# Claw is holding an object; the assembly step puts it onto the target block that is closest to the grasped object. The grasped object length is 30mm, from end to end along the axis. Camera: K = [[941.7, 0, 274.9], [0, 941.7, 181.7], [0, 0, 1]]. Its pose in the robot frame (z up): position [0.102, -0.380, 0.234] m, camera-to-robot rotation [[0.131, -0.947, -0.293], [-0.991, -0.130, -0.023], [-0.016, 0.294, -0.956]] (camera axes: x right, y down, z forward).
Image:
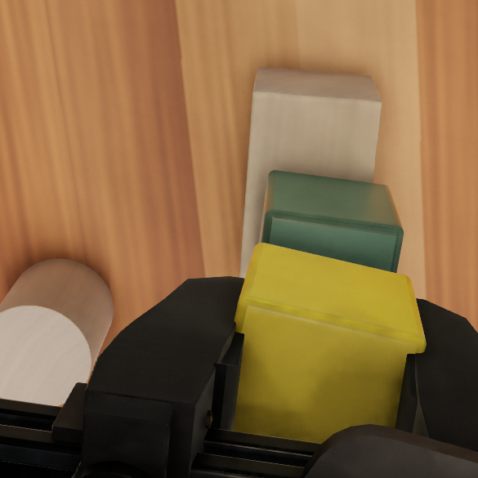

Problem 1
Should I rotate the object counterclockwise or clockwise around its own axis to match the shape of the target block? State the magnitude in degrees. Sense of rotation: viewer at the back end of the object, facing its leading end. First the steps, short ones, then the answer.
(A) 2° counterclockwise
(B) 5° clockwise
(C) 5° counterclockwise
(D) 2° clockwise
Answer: Across its leading end, its midline runs from (240, 310) to (394, 346)
Matched to the target block, that would run from (239, 316) to (395, 340)
So it's rolled about 5° clockwise
=> C
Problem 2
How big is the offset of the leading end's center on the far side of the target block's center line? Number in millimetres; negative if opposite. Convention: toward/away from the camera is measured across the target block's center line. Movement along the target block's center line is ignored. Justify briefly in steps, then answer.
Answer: Leading end at (317, 328), target block at (325, 285)
Gap along the axis ≈ 19.7 mm
Pushed straight on, it lands at (314, 285)
Its miss has a component of 1.5 px to the near side
Scale that way ≈ 4.58 px/mm
Offset = 1.5 / 4.58 = 0.3 mm
=> -0.3
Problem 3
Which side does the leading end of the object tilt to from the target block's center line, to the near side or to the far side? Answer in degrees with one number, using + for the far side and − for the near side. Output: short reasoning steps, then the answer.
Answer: Leading end at (317, 328)
30 mm back along its center line: (313, 401)
If it were straight, that would be at (322, 416)
The difference has a component of 14.9 px to the near side
At about 5.87 px/mm, that's 14.9 / 5.87 = 2.5 mm
Its back end leans asin(2.5 / 30) = 5° that way, so its leading end points to the far side
=> 5
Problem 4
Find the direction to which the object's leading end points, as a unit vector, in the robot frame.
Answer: [-0.07, -0.06, -1.00]
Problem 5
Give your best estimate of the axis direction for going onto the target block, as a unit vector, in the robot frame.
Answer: [0.00, 0.00, -1.00]
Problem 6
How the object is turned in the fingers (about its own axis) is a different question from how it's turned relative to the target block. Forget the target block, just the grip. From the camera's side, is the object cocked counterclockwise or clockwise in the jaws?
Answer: clockwise
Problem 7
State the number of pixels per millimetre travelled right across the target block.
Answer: 5.0
